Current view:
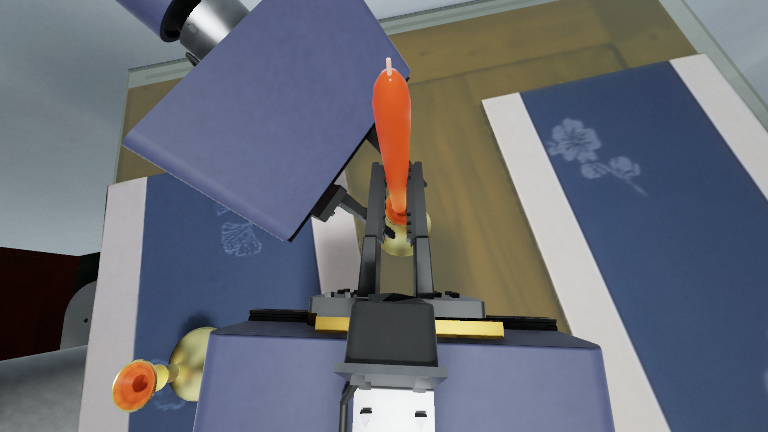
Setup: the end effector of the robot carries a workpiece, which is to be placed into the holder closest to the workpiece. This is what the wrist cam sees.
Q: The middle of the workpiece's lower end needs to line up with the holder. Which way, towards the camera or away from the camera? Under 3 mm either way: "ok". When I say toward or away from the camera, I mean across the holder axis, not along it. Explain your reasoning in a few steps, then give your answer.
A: Bottom at (399, 206), holder at (402, 207)
Gap along the axis ≈ 8.7 mm
Pushed straight in, it lands at (399, 209)
Its miss has a component of 2.1 px towards the camera
Scale that way ≈ 1.08 px/mm
Offset = 2.1 / 1.08 = 1.9 mm
=> ok
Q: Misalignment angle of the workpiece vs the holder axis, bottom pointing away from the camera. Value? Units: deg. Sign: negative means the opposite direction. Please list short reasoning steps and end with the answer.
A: If it were straight, the workpiece would be seen about 19° from end-on
It's seen about 10° from end-on
Its back end leans 19 - 10 = 9° towards the camera, so its bottom points away from the camera
=> +9
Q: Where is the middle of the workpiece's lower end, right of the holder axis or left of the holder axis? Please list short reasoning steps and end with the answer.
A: Bottom at (399, 206), holder at (402, 207)
Gap along the axis ≈ 8.7 mm
Pushed straight in, it lands at (399, 209)
Its miss has a component of 3.5 px left
Scale that way ≈ 1.14 px/mm
Offset = 3.5 / 1.14 = 3.1 mm
=> left
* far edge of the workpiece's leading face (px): (399, 199)
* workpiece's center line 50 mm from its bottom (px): (398, 193)
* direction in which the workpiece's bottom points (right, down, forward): [0.07, 0.14, 0.99]
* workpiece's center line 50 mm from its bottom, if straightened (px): (399, 181)
